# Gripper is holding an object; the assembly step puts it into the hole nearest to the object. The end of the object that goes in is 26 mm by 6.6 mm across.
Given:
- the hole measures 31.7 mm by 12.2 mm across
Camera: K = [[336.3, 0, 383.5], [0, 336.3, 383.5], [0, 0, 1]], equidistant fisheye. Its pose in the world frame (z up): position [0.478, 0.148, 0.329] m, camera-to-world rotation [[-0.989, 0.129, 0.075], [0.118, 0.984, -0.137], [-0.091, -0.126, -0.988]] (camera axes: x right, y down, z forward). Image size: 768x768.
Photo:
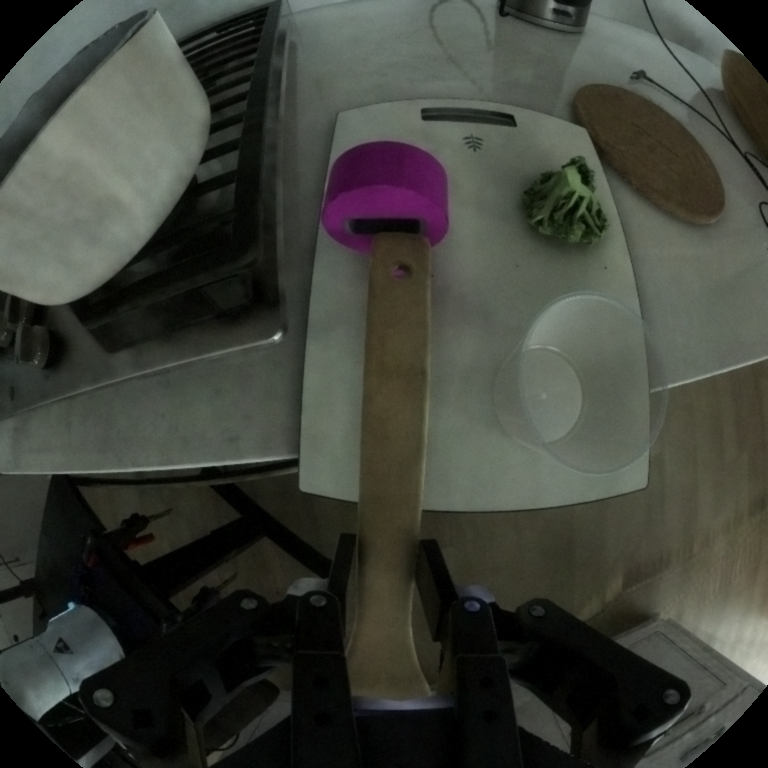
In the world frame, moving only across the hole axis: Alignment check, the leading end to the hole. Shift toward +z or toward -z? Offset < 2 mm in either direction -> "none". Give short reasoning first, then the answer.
Move to the right ≈ -7.8 mm, along [-0.98, 0.19, -0.11]
Move further from the camera ≈ -3.4 mm, along [0.10, -0.02, -0.99]
z: -7.8 × -0.11 + -3.4 × -0.99 = 4.2 mm
Answer: +z

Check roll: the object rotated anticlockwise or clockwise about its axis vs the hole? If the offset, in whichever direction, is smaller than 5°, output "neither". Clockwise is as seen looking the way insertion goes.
clockwise

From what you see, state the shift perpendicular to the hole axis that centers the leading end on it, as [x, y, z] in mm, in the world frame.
[7.3, -1.4, 4.2]

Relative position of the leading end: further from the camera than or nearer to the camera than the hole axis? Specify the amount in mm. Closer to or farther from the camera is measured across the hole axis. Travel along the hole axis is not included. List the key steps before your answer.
Leading end at [401, 234], hole at [384, 226]
Gap along the axis ≈ 1.6 mm
Pushed straight in, it lands at [402, 231]
Its miss has a component of 4.0 px further from the camera
Scale that way ≈ 1.2 px/mm
Offset = 4.0 / 1.2 = 3.3 mm
Answer: 3.3 mm further

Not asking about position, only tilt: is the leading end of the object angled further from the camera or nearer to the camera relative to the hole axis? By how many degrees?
0°

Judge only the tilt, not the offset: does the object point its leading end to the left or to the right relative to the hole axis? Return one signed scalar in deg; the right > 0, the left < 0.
-1

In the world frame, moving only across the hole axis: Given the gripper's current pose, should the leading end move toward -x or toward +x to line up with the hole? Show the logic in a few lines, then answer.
Move to the right ≈ -7.8 mm, along [-0.98, 0.19, -0.11]
Move further from the camera ≈ -3.4 mm, along [0.10, -0.02, -0.99]
x: -7.8 × -0.98 + -3.4 × 0.1 = 7.3 mm
Answer: +x
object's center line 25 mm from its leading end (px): [399, 284]
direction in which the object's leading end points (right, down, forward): [0.05, -0.99, 0.13]
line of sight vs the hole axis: 56°
